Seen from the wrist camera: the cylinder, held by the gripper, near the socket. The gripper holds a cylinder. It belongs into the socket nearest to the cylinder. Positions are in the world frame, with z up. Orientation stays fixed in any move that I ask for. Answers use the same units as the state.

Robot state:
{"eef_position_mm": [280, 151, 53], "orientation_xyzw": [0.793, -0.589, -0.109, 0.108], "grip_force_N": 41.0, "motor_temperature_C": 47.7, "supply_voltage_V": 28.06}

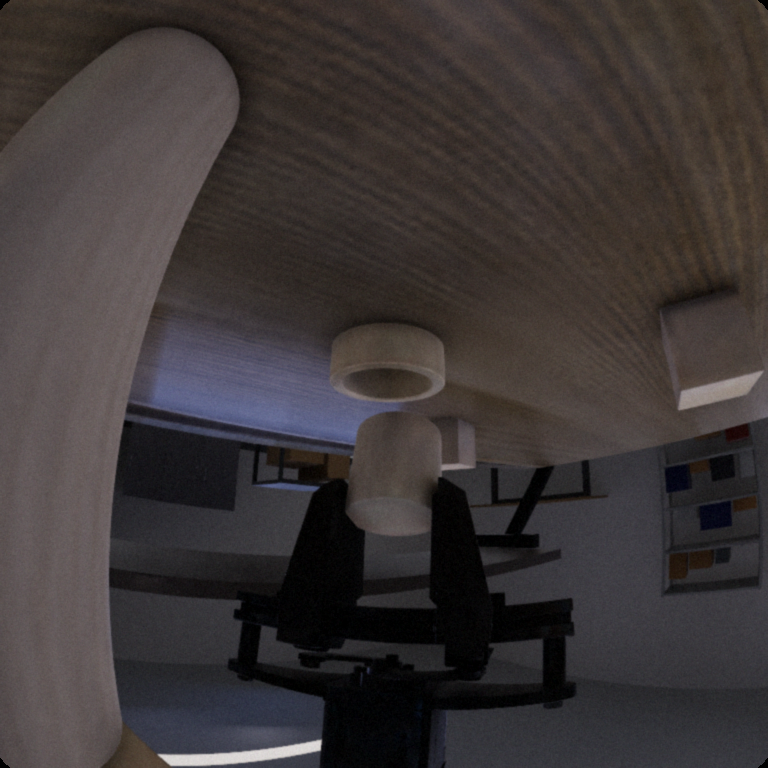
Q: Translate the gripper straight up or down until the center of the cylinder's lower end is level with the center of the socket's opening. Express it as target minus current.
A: [0, 0, -19]

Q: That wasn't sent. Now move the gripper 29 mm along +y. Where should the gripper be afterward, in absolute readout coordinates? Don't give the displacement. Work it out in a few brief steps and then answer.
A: Now at [280, 151, 53]
Move by [0, 29, 0]
x: 280 + 0 = 280
y: 151 + 29 = 180
z: 53 + 0 = 53
Answer: [280, 180, 53]
